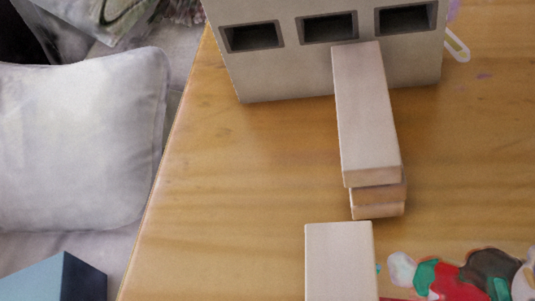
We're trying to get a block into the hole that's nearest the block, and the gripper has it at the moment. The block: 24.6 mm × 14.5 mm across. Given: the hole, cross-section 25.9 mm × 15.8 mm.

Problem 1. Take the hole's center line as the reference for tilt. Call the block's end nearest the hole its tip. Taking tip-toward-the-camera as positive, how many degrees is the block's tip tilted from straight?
3 degrees
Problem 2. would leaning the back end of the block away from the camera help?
no
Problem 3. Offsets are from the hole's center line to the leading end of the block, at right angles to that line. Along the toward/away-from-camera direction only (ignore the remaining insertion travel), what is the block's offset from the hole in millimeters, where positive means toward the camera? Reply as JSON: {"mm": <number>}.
{"mm": -6.4}
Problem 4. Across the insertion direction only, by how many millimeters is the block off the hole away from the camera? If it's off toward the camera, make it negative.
+6.4 mm
